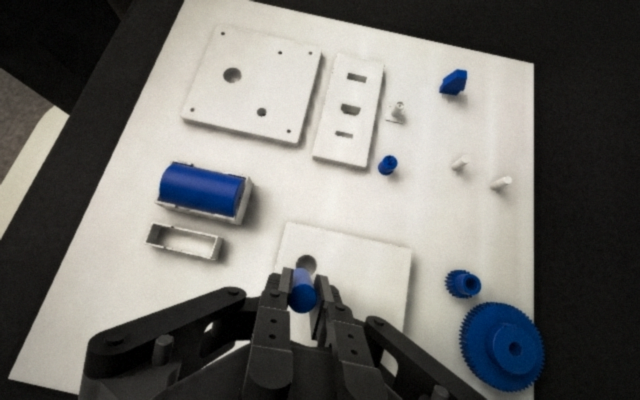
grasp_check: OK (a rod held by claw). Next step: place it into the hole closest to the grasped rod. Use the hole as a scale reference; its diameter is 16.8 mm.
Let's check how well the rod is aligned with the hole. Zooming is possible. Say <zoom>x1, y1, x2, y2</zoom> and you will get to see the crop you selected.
<zoom>260, 230, 360, 330</zoom>
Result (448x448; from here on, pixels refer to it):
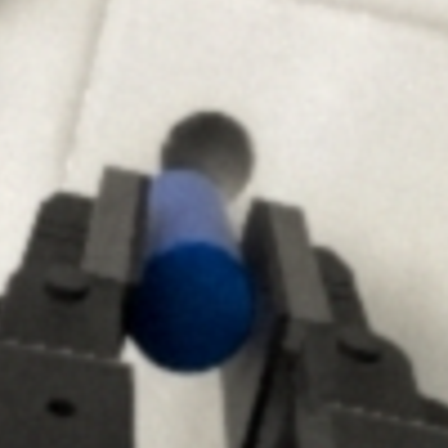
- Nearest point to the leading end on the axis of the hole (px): [209, 157]
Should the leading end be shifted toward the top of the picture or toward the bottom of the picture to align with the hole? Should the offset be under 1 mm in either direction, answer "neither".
Up
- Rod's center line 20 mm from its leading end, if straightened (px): [176, 220]
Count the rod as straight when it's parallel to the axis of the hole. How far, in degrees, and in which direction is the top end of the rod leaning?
3° to the right
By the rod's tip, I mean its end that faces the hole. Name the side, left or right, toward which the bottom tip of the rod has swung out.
left
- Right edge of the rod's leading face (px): [227, 219]
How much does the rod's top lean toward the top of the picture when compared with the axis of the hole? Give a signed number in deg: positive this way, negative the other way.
-12
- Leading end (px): [178, 219]
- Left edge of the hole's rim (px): [160, 160]
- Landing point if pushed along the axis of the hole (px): [179, 219]
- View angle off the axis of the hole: 2 deg
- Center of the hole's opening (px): [208, 160]
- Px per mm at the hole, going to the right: 5.7
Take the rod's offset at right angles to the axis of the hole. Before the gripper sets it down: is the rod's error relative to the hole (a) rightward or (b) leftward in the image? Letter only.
b
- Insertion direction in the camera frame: [-0.06, 0.27, 0.96]
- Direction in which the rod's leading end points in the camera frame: [-0.10, 0.06, 0.99]
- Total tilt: 12 deg
